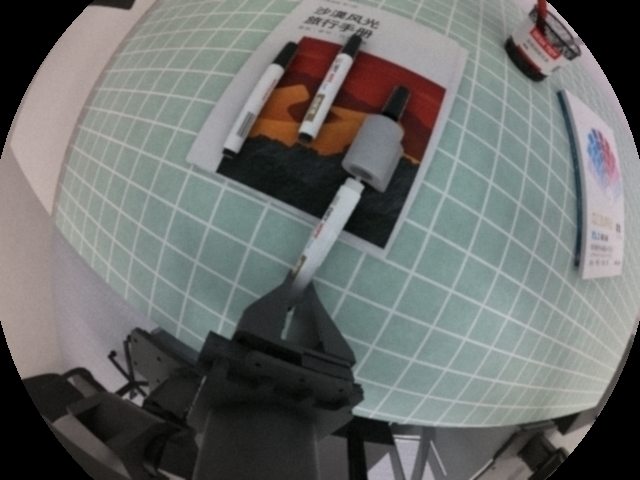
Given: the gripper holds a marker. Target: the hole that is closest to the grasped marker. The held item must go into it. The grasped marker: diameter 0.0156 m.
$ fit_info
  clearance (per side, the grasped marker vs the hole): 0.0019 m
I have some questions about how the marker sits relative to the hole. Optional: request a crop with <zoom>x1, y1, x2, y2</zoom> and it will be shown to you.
<zoom>310, 150, 410, 250</zoom>
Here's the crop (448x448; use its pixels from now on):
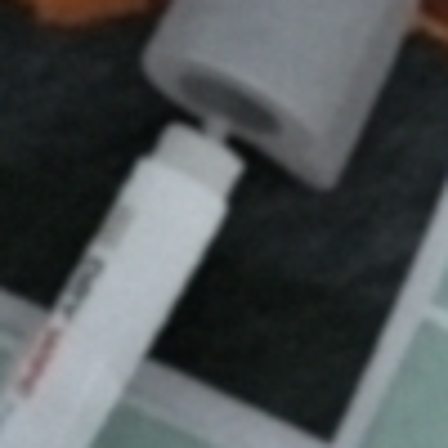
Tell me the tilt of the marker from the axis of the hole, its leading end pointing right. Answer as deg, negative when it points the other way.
3.0
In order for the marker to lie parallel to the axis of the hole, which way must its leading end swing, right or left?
Left
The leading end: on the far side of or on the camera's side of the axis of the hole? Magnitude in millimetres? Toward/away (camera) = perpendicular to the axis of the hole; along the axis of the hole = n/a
Can't tell exactly from this view: somewhere between 7.0 mm to the camera's side and 5.0 mm to the far side. I'd look again from closer, or from another side.
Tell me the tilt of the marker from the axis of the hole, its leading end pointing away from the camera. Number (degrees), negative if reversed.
-1.6
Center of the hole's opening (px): (228, 104)
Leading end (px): (223, 116)
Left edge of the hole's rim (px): (175, 78)
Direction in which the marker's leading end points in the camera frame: [0.50, -0.86, -0.09]
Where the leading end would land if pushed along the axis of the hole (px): (228, 105)
